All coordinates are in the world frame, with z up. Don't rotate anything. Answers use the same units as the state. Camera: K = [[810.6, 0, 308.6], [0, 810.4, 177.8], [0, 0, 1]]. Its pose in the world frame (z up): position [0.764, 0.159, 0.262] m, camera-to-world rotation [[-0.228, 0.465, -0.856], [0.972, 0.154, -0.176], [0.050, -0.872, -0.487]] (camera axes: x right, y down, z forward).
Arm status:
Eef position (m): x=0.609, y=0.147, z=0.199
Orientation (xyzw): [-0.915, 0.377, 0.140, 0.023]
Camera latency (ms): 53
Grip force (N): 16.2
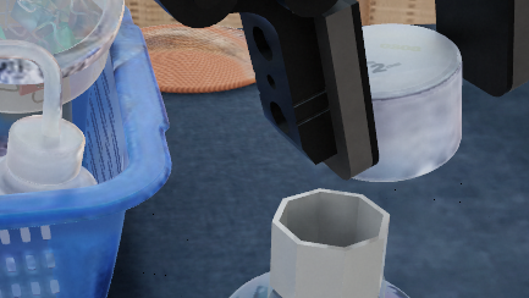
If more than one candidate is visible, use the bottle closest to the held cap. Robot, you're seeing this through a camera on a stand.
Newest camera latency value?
53 ms
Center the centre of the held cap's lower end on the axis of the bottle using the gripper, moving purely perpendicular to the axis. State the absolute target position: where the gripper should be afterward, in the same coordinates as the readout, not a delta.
x=0.617, y=0.137, z=0.199
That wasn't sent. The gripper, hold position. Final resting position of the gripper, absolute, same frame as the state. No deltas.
x=0.609, y=0.147, z=0.199
